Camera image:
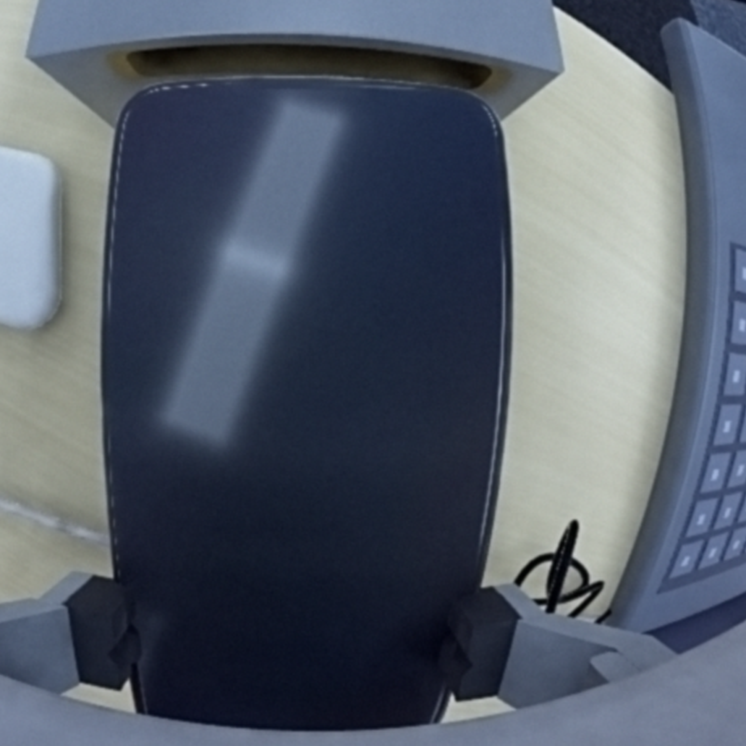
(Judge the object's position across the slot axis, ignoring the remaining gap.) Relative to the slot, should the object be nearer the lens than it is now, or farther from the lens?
Farther

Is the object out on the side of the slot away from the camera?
No

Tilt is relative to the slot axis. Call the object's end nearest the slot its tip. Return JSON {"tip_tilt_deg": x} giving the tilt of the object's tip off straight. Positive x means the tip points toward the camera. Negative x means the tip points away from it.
{"tip_tilt_deg": -4.5}

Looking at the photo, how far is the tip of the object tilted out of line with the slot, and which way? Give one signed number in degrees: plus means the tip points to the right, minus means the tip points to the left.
-1.5°

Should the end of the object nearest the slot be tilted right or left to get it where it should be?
right
